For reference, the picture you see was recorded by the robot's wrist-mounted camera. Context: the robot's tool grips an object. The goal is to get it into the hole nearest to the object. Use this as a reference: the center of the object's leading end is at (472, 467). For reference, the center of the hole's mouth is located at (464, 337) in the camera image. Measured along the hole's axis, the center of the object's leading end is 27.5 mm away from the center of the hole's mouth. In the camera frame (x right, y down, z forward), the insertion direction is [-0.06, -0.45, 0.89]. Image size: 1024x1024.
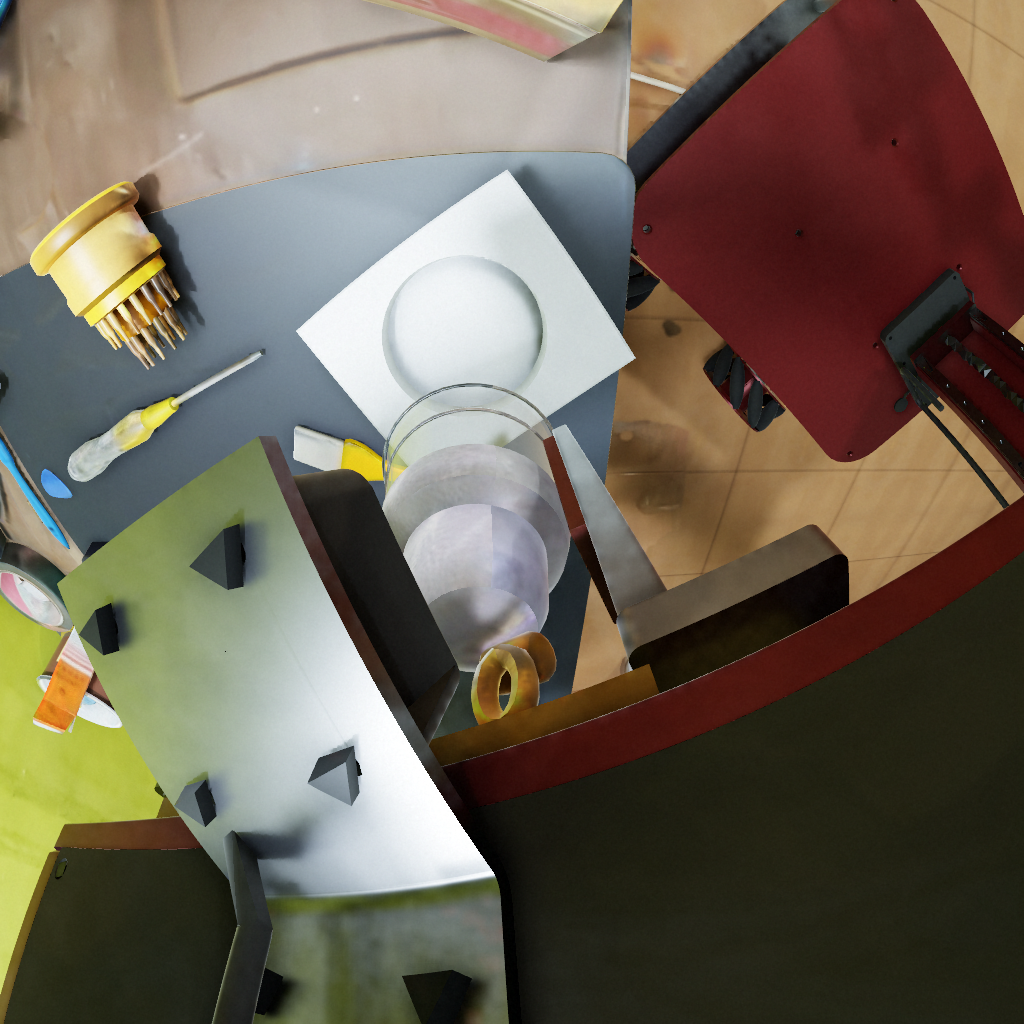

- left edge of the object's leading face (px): (383, 471)
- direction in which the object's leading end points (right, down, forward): [-0.08, -0.53, 0.85]
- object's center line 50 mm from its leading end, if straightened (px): (469, 558)
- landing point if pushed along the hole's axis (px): (473, 437)
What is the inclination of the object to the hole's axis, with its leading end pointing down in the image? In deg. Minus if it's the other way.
-5
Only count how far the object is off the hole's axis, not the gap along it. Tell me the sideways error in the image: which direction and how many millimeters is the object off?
Right, 2.1 mm
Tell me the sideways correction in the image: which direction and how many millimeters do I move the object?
Left, 2.1 mm
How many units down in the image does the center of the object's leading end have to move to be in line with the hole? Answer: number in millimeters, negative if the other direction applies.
-34.3
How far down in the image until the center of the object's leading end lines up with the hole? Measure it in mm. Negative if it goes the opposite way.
-34.3
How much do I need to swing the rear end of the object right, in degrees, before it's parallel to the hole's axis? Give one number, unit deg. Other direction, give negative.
-1
